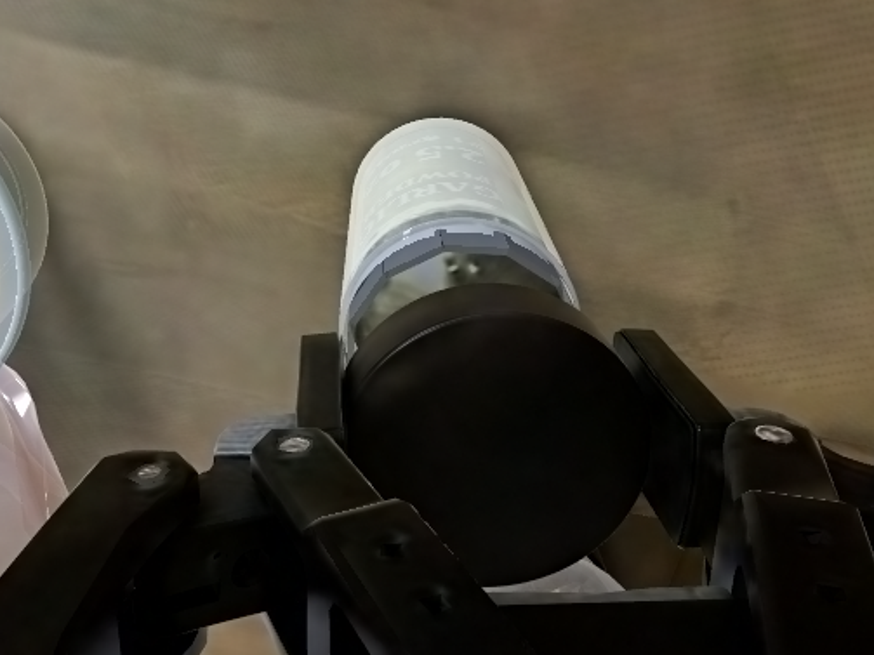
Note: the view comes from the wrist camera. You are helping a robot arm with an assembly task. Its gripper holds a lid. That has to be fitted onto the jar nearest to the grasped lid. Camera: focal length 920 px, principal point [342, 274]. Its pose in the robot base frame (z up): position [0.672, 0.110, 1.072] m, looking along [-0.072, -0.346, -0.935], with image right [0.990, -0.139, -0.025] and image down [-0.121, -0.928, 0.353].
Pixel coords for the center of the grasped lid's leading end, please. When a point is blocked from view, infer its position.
[481, 418]

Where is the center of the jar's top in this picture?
[465, 358]

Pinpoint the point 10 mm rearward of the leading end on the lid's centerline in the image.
[492, 448]

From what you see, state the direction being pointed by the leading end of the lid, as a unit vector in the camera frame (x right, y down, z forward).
[-0.04, -0.34, 0.94]

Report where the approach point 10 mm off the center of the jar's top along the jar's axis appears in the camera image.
[471, 383]

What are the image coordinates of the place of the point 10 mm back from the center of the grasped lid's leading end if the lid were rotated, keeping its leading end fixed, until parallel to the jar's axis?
[488, 448]

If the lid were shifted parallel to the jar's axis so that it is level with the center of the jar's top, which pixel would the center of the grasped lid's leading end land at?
[472, 378]

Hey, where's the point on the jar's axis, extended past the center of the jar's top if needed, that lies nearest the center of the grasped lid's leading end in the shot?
[474, 397]

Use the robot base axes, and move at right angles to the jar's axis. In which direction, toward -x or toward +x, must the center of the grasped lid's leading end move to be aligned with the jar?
-x

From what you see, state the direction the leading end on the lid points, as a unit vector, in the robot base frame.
[-0.07, 0.00, -1.00]

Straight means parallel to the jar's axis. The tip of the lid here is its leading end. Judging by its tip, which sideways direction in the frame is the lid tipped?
Left

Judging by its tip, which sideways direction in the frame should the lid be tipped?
Right

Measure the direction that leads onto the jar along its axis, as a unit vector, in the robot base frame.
[0.00, 0.00, -1.00]

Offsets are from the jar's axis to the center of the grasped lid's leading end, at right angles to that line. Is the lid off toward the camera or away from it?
away
